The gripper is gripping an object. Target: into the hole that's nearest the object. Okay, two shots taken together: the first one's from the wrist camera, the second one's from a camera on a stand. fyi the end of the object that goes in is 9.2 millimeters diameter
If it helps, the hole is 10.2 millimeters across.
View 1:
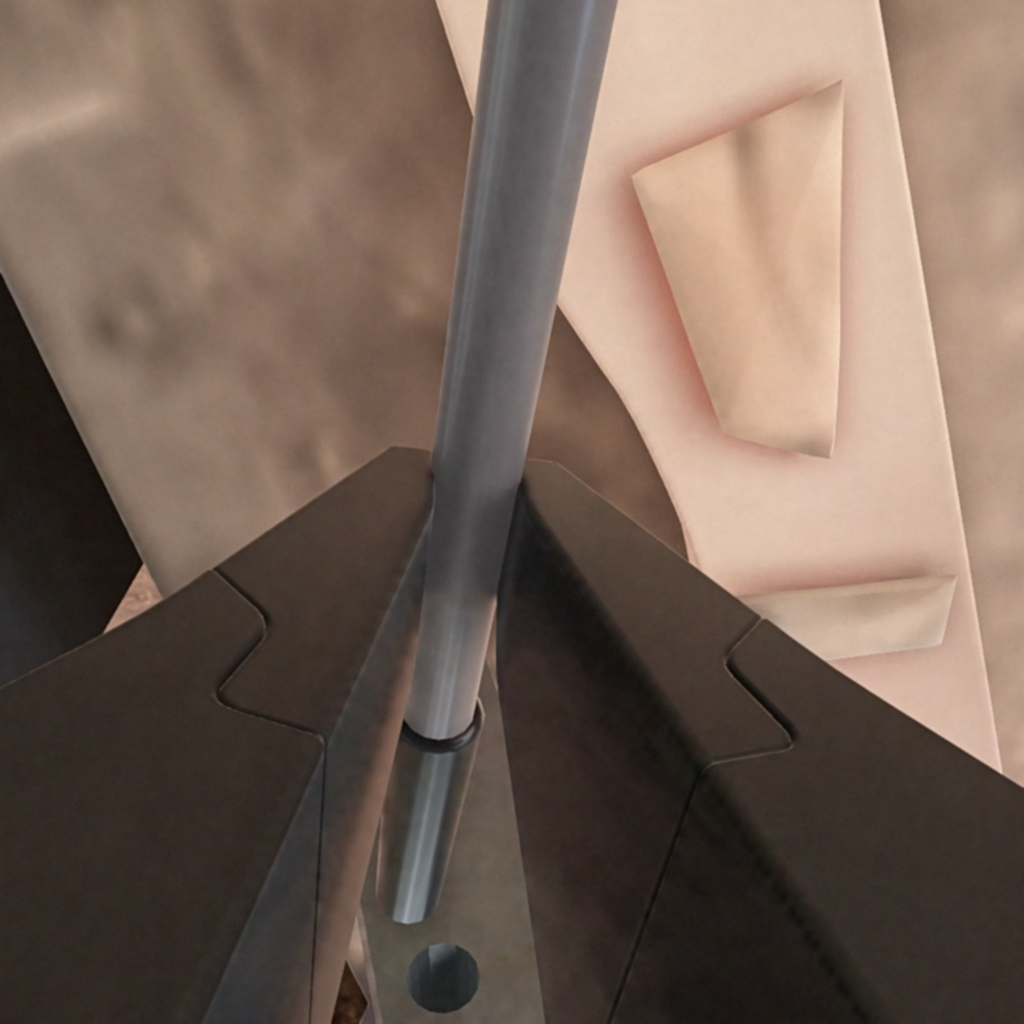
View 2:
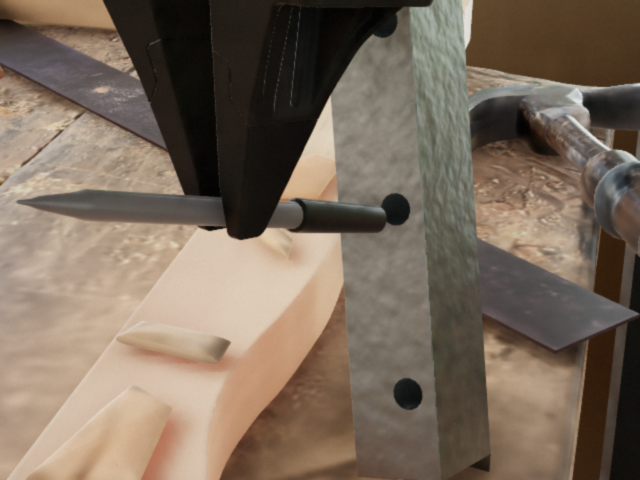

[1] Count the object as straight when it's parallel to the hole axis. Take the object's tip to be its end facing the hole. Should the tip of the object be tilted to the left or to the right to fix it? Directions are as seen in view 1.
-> The tip should be tilted to the right.

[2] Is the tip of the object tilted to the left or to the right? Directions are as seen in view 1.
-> The tip is tilted to the left.

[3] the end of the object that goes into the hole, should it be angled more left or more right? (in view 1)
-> right

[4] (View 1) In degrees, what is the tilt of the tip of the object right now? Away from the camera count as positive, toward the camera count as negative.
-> +6°

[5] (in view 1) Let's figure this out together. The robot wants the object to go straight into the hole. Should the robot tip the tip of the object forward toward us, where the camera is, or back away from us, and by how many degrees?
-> Forward toward us, 6 degrees.

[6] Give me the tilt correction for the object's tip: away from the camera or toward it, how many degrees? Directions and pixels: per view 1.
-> Toward the camera, 6°

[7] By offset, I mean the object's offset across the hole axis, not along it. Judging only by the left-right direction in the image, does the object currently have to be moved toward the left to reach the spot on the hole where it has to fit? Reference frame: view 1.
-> No

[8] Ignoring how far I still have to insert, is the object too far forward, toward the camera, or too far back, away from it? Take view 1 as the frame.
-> It's too far back.

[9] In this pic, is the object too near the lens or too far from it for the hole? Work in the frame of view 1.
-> Too far
